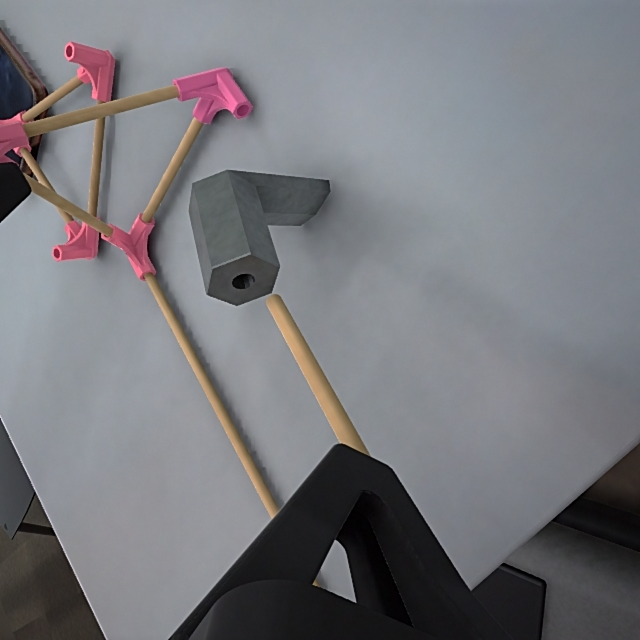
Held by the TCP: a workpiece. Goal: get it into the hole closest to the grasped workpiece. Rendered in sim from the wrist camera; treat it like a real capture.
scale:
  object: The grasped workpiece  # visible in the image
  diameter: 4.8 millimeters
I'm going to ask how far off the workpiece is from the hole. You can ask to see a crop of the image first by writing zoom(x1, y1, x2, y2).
zoom(180, 220, 350, 390)
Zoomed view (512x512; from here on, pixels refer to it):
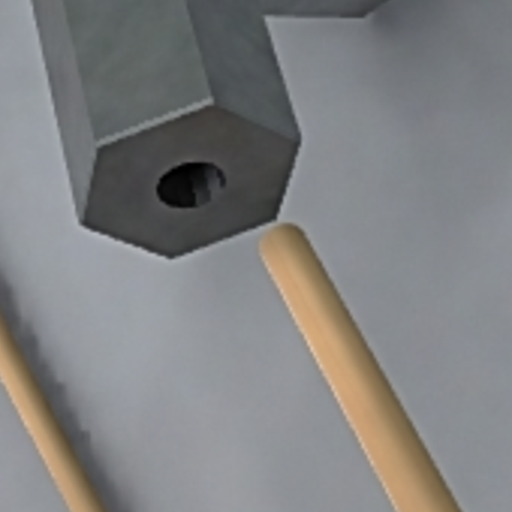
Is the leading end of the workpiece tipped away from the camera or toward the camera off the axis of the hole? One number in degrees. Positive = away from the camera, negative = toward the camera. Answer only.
+10
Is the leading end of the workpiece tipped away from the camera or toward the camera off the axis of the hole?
Away
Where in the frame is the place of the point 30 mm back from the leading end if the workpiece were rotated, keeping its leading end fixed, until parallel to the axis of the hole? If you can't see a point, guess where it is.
[356, 500]
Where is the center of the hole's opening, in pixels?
[191, 185]
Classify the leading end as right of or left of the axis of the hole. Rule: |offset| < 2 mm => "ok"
Right
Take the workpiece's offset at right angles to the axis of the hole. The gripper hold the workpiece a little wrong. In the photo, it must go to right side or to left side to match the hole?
Left side
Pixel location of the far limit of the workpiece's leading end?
[285, 257]
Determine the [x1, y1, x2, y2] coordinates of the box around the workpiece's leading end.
[257, 221, 303, 259]
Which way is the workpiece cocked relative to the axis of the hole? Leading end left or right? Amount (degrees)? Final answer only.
Left, 8°
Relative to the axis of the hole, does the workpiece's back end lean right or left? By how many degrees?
Right, 8°
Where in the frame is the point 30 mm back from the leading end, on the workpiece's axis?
[395, 449]
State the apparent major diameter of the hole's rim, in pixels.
70 px
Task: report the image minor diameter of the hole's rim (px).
44 px
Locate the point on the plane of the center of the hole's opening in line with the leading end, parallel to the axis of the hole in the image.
[269, 201]
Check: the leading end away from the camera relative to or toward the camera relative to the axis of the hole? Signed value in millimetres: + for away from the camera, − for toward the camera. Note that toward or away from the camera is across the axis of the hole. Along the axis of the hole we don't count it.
+5.5
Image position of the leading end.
[280, 240]
